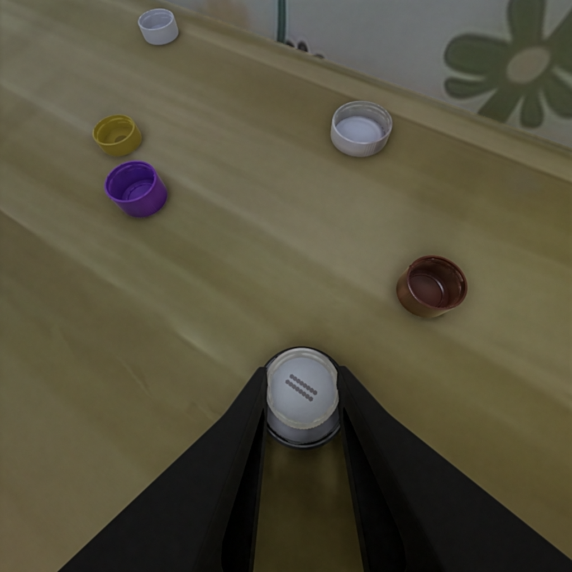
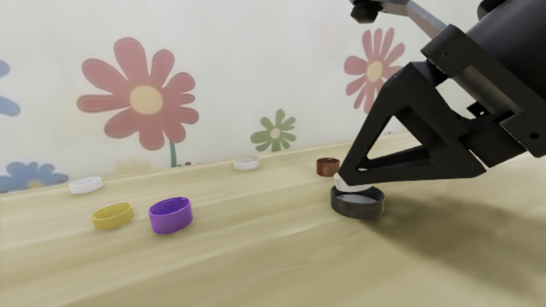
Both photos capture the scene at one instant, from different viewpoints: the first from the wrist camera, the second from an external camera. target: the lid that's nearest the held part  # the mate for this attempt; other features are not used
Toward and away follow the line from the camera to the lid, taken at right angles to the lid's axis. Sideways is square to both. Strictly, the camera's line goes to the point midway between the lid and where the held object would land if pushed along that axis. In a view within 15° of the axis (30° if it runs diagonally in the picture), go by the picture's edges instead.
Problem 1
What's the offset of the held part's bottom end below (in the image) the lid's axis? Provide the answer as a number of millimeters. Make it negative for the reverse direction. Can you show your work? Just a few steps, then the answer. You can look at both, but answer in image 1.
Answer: Leading end at (302, 390), lid at (302, 395)
Gap along the axis ≈ 5.4 mm
Pushed straight in, it lands at (301, 390)
Its miss has a component of 5.0 px up in the image
Scale that way ≈ 2.39 px/mm
Offset = 5.0 / 2.39 = 2.1 mm
Answer: -2.1

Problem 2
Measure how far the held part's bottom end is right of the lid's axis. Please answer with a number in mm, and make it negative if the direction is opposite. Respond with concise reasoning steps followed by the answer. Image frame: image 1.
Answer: Leading end at (302, 390), lid at (302, 395)
Gap along the axis ≈ 5.4 mm
Pushed straight in, it lands at (301, 390)
Its miss has a component of 0.2 px left
Scale that way ≈ 2.23 px/mm
Offset = 0.2 / 2.23 = 0.1 mm
Answer: -0.1

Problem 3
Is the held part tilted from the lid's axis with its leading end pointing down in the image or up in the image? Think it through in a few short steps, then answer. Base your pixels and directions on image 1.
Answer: Leading end at (302, 390)
10 mm back along its center line: (302, 385)
If it were straight, that would be at (302, 390)
The difference has a component of 5.2 px up in the image
At about 2.67 px/mm, that's 5.2 / 2.67 = 1.9 mm
Its rear end leans asin(1.9 / 10) = 11° that way, so its leading end points down in the image
Answer: Down
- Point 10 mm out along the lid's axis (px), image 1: (302, 395)
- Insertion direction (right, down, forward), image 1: [0.03, 0.35, 0.94]
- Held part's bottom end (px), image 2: (354, 185)
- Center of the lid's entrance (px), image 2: (356, 191)
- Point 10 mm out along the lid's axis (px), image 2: (356, 181)
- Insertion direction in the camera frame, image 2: [0.06, 0.97, 0.25]
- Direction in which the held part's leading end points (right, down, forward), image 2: [0.23, 0.96, 0.14]
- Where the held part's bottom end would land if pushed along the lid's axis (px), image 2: (353, 191)
